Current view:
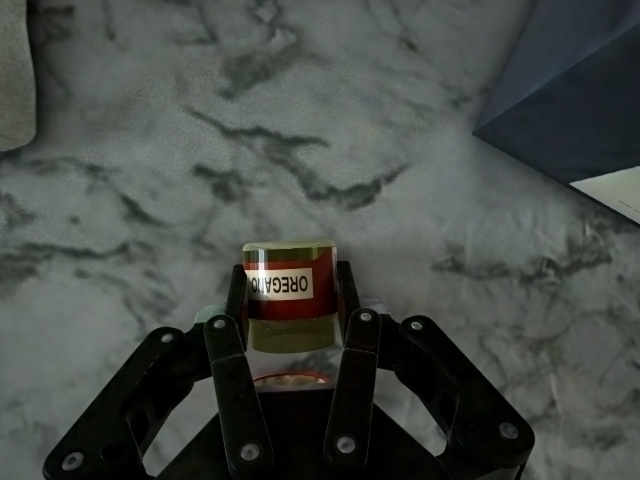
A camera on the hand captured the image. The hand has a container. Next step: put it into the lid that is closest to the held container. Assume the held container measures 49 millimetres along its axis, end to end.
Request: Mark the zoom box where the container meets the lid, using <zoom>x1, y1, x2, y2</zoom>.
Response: <zoom>140, 190, 400, 450</zoom>
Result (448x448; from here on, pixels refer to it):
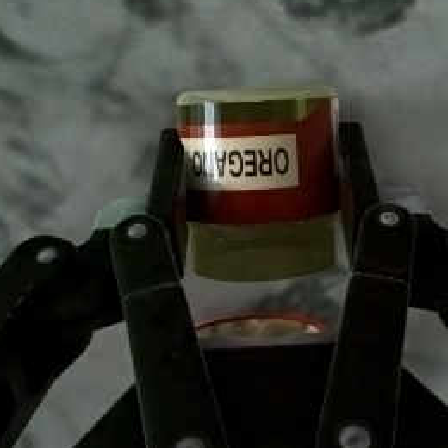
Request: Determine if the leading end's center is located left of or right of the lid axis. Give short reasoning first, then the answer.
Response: Leading end at (265, 263), lid at (252, 335)
Gap along the axis ≈ 19.6 mm
Pushed straight in, it lands at (268, 334)
Its miss has a component of 15.3 px right
Scale that way ≈ 3.63 px/mm
Offset = 15.3 / 3.63 = 4.2 mm
Answer: right
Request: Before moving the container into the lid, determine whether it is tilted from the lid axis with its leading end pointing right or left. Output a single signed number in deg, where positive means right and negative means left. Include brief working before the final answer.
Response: Leading end at (265, 263)
30 mm back along its center line: (259, 155)
If it were straight, that would be at (261, 154)
The difference has a component of 1.7 px left
At about 3.6 px/mm, that's 1.7 / 3.6 = 0.5 mm
Its tail end leans asin(0.5 / 30) = 1° that way, so its leading end points right
Answer: 1
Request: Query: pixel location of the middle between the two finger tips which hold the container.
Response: (260, 148)
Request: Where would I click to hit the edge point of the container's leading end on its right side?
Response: (337, 258)
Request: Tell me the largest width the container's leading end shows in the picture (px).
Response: 145
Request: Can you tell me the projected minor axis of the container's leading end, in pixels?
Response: 34
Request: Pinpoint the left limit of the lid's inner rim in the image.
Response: (178, 340)
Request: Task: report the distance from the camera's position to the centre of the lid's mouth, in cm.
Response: 21.2 cm
